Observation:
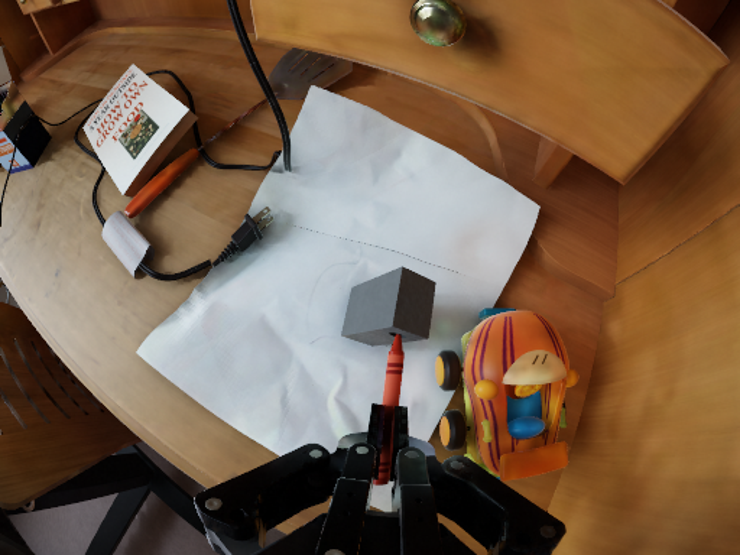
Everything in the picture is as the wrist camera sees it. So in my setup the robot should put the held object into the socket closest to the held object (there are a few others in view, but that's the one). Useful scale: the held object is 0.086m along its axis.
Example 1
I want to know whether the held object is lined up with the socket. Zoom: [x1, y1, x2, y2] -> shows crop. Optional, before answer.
[330, 280, 480, 430]
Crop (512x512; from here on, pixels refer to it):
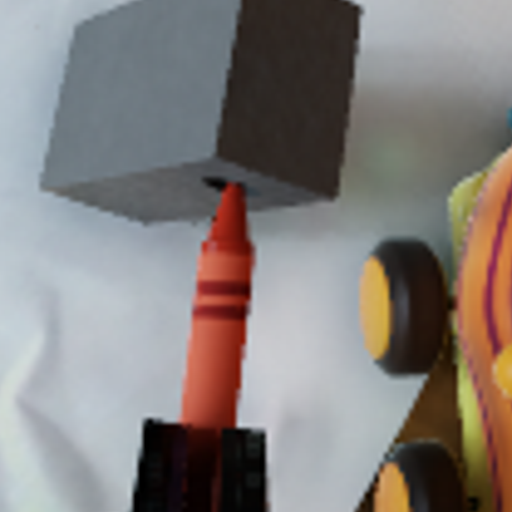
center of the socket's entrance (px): (232, 187)
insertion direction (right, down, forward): [0.19, -0.90, 0.38]
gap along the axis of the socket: 1 mm
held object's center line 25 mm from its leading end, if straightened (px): (209, 330)
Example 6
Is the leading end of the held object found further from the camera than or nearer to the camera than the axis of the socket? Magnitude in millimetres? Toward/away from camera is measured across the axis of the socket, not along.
Can't tell exactly from this view: probably between 20 mm nearer and 4 mm nearer. A closer look or another angle would help.
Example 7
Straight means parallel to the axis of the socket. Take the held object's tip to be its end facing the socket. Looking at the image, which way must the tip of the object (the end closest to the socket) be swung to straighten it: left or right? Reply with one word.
right
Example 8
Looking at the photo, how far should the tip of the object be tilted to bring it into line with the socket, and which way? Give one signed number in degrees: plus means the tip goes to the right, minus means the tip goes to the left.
4°
